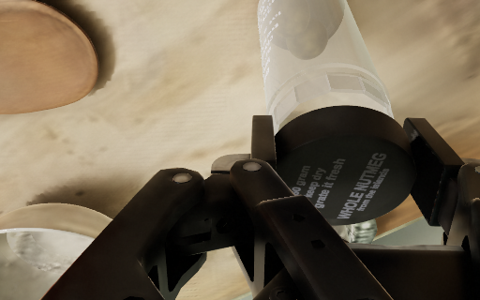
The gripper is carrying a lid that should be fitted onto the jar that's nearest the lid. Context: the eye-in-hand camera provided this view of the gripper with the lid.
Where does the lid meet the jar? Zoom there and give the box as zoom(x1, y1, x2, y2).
zoom(190, 10, 460, 280)
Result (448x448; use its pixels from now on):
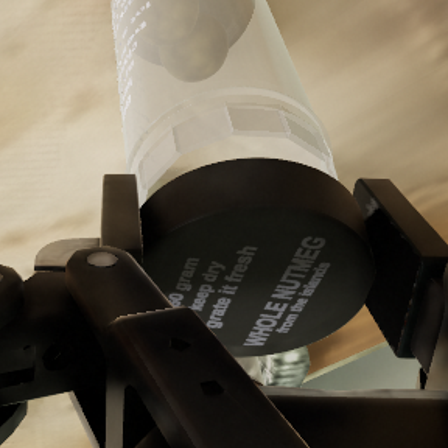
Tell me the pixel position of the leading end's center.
[243, 243]
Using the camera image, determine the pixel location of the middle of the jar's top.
[237, 214]
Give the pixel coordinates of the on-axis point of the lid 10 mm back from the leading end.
[247, 279]
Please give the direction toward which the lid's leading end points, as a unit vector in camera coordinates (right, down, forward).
[0.04, -0.74, 0.67]
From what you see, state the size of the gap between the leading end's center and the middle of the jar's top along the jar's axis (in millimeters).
3
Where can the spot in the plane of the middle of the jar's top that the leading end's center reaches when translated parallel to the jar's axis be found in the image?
[240, 234]
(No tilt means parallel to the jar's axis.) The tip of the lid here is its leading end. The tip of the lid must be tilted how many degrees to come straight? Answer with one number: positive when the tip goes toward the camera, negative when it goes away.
-3°
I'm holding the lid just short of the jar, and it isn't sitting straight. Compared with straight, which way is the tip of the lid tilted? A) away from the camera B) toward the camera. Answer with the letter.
B
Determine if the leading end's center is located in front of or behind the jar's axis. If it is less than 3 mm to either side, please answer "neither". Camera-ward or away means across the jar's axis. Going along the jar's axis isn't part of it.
Behind
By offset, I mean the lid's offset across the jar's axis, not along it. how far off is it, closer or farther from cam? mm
farther, 6 mm
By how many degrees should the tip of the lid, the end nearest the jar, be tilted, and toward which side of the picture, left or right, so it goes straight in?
6° to the left
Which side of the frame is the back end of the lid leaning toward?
Left
